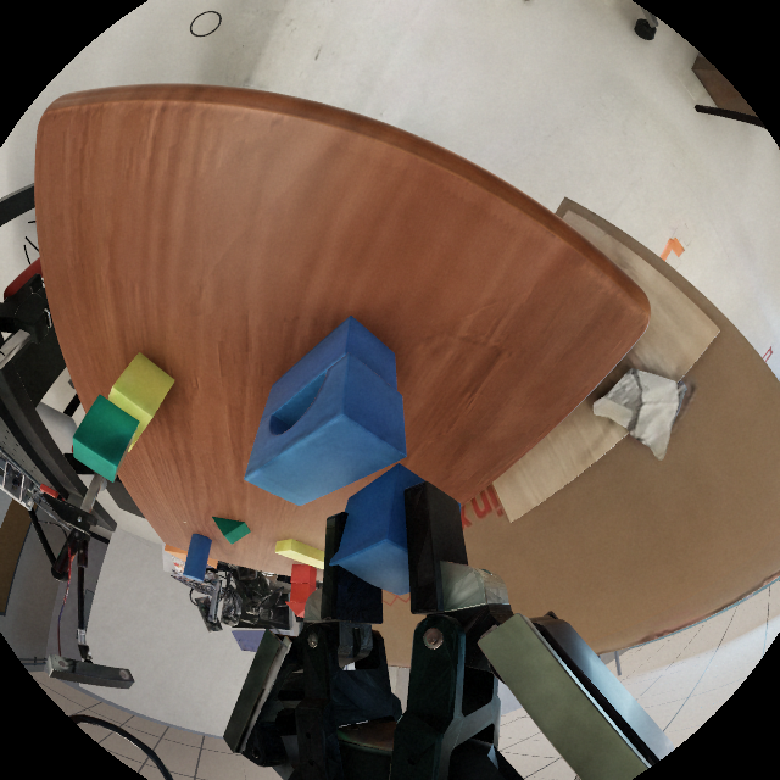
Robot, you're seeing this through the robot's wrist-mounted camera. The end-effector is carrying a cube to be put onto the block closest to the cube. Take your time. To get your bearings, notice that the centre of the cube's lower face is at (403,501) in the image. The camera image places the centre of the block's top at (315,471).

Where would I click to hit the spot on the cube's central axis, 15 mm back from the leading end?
(399,536)
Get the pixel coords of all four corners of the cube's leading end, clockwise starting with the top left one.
(347,497), (398,461), (461,503), (407,531)
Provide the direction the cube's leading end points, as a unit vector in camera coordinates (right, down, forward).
[0.13, -0.53, 0.84]
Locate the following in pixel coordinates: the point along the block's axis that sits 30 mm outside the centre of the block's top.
(306,552)
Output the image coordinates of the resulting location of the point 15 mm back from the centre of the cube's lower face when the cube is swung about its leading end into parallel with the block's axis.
(405,540)
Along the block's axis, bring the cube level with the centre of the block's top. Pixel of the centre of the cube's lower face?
(402,483)
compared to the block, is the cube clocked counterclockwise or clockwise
counterclockwise
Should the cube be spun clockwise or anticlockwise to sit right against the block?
clockwise
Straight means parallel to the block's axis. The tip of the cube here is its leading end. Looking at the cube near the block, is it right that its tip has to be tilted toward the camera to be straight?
Yes
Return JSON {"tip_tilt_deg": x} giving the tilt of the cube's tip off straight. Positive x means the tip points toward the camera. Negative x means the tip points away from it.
{"tip_tilt_deg": -11}
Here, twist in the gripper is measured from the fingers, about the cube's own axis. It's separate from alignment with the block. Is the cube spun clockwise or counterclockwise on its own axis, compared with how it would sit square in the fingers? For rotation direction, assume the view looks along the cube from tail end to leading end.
Counterclockwise
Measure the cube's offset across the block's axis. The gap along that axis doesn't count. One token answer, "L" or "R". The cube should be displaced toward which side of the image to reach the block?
L
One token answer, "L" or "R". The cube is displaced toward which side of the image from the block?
R
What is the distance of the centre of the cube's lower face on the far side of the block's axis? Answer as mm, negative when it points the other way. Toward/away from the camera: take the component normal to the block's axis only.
6
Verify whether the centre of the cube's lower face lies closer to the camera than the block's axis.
No
